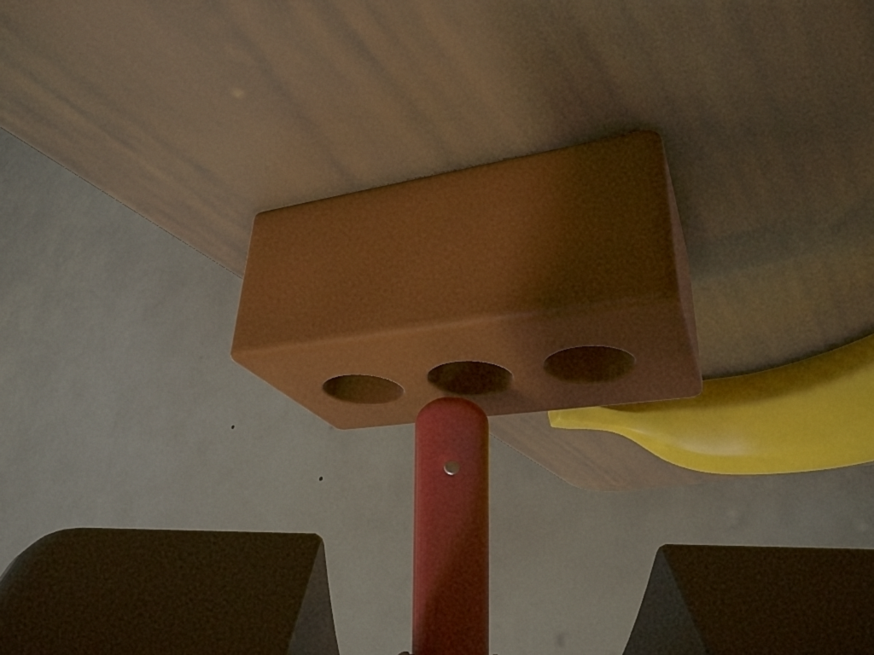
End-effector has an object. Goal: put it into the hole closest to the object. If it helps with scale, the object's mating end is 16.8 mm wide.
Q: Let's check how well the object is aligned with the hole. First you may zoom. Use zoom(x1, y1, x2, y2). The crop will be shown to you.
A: zoom(230, 255, 630, 655)
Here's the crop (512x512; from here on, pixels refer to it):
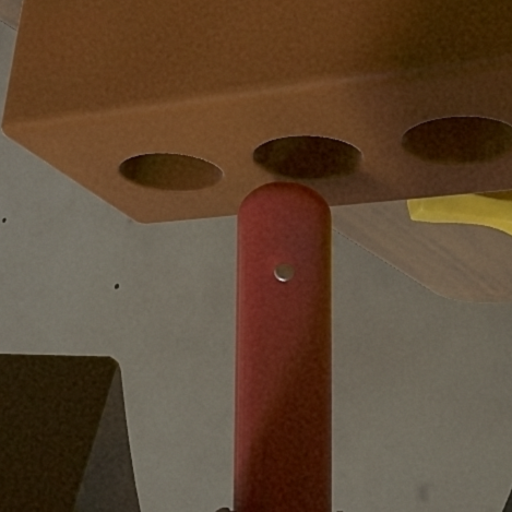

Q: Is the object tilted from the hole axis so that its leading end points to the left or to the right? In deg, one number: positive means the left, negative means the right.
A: 1

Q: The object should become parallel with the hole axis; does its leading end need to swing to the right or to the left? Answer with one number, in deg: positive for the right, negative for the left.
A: 1

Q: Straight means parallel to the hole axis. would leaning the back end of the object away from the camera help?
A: yes

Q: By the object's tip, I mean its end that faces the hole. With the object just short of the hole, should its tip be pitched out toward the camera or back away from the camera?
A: Out toward the camera

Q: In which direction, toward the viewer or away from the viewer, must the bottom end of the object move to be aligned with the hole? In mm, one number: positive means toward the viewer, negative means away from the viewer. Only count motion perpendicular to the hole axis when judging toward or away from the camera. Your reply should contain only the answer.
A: 0

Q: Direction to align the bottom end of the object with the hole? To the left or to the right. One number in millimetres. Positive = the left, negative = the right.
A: -4

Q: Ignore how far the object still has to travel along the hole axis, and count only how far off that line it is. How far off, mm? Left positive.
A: 4 mm
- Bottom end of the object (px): [284, 188]
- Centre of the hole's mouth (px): [307, 158]
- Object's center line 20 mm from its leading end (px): [283, 295]
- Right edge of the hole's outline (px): [363, 159]
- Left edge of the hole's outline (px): [253, 157]
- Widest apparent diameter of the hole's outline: 109 px
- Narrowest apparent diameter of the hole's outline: 42 px
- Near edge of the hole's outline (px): [308, 135]
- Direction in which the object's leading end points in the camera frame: [0.02, -0.86, 0.52]
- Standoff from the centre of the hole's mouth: 6 mm
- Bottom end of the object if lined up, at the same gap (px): [307, 189]
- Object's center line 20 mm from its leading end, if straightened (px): [282, 298]
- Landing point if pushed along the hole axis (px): [285, 157]
